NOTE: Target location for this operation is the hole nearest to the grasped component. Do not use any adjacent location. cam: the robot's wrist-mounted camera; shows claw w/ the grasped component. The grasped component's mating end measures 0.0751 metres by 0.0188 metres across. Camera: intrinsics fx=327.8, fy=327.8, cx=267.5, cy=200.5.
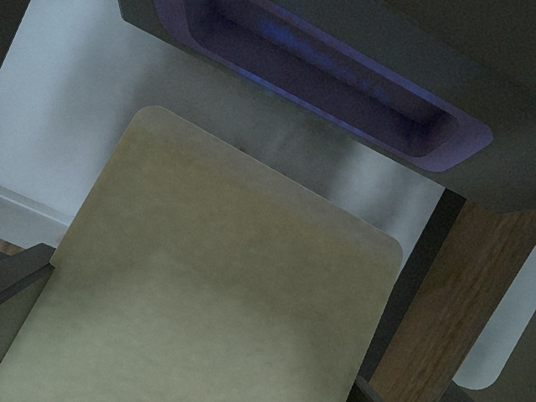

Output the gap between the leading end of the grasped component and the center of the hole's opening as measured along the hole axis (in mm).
27.8
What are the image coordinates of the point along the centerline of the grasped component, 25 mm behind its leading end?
[244, 274]
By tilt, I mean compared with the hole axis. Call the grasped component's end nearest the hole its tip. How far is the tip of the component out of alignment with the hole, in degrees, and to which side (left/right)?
3.9 degrees, right
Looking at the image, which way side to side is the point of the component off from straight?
Right
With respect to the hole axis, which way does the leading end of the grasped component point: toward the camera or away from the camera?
toward
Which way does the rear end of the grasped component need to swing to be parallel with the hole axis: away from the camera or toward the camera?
toward
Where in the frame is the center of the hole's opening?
[321, 80]
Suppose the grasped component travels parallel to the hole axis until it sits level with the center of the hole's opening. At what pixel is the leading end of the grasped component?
[322, 95]
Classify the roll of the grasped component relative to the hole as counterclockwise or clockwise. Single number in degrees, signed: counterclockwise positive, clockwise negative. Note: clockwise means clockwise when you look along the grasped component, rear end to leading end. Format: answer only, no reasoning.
-5.4
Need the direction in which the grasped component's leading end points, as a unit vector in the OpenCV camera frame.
[0.43, -0.89, 0.16]
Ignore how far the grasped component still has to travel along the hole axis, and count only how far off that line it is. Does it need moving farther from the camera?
No.
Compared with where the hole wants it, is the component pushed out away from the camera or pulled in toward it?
Pushed out
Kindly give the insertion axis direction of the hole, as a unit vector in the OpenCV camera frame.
[0.36, -0.89, 0.29]
